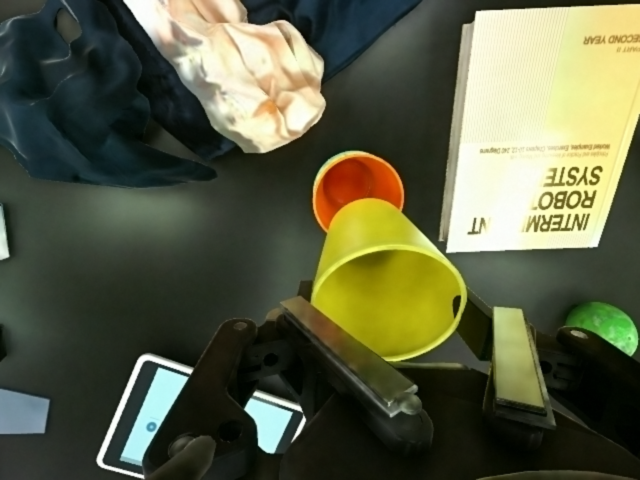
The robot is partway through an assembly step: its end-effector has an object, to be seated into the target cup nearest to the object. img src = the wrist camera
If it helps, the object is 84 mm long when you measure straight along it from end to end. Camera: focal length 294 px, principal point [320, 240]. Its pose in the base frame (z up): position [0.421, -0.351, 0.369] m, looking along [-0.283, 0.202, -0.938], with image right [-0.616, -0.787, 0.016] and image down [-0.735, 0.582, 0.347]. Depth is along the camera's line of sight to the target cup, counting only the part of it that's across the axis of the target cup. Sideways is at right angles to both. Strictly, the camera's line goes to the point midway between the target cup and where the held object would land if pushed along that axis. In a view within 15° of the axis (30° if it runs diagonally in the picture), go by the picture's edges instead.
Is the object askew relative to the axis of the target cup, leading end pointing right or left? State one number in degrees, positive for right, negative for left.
7

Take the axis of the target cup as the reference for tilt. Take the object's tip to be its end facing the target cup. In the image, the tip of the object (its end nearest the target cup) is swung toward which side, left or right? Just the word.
right

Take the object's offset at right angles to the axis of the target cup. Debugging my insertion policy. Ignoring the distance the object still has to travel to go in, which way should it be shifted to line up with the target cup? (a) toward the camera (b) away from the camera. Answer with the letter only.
a

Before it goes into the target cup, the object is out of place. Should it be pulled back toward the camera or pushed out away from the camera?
Pulled back

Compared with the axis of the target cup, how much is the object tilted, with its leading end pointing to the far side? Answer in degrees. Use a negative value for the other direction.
-8

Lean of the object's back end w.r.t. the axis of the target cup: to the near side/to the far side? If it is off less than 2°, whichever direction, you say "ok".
Far side

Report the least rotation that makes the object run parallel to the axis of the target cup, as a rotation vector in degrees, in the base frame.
[8, 7, 0]

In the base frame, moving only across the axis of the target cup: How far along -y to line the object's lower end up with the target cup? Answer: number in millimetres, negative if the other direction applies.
7.8

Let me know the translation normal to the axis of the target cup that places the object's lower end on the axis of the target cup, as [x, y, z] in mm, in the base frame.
[12.0, -7.8, 0.0]
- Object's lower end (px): [366, 231]
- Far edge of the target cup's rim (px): [377, 236]
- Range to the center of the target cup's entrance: 25.4 cm
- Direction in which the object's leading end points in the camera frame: [0.02, -0.50, 0.86]
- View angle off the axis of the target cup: 15°

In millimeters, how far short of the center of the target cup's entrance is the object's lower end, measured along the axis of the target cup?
Can't tell exactly at this size: probably 17 to 44 mm. A closer look would settle it.
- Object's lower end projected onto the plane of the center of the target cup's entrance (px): [359, 217]
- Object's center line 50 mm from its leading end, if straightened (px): [380, 258]
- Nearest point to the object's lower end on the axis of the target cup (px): [365, 212]
